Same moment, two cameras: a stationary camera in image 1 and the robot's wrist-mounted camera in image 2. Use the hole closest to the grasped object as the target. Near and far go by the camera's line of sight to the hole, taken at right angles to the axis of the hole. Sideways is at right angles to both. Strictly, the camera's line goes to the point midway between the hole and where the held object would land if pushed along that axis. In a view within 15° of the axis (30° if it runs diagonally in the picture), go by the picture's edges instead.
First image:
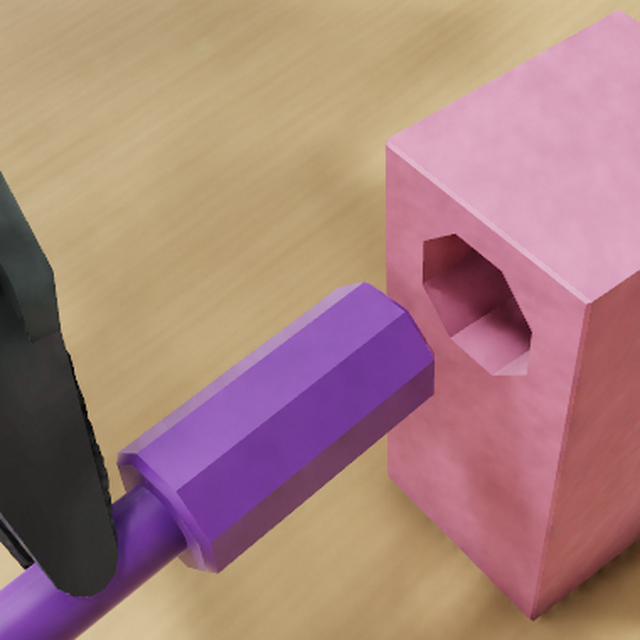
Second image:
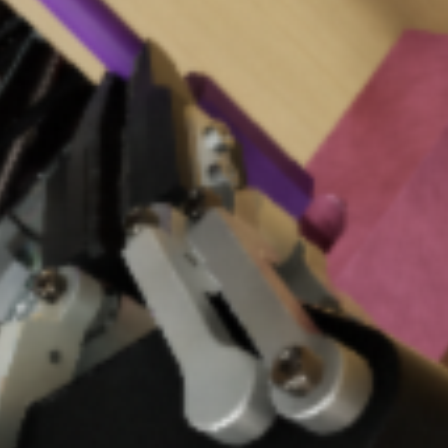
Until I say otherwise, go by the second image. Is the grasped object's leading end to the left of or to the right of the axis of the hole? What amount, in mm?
right, 0.4 mm
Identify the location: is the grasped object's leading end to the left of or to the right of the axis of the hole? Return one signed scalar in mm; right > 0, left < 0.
0.4
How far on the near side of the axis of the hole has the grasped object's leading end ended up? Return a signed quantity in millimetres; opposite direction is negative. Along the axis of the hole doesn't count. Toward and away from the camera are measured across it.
3.1
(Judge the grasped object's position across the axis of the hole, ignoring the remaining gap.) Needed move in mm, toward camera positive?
-3.1 mm
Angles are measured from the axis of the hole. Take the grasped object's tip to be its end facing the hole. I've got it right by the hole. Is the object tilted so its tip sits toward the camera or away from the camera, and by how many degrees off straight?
Tip toward the camera, 6°
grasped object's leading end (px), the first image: (390, 336)
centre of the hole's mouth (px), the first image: (474, 306)
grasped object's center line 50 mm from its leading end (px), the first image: (95, 569)
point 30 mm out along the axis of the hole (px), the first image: (300, 418)
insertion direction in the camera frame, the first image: [0.79, -0.49, 0.37]
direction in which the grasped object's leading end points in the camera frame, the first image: [0.73, -0.56, 0.40]
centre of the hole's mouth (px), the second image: (309, 231)
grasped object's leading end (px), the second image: (286, 208)
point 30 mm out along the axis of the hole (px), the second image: (234, 161)
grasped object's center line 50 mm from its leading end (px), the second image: (142, 70)
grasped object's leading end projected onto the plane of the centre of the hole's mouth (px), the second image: (315, 236)
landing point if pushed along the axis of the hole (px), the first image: (459, 292)
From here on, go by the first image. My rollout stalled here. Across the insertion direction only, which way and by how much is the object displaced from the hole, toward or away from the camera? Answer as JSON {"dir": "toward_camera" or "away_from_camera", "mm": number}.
{"dir": "away_from_camera", "mm": 1.5}
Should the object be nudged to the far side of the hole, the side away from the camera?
No
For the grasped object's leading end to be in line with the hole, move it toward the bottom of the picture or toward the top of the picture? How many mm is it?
down, 2.8 mm
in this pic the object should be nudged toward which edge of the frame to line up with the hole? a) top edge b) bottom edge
b
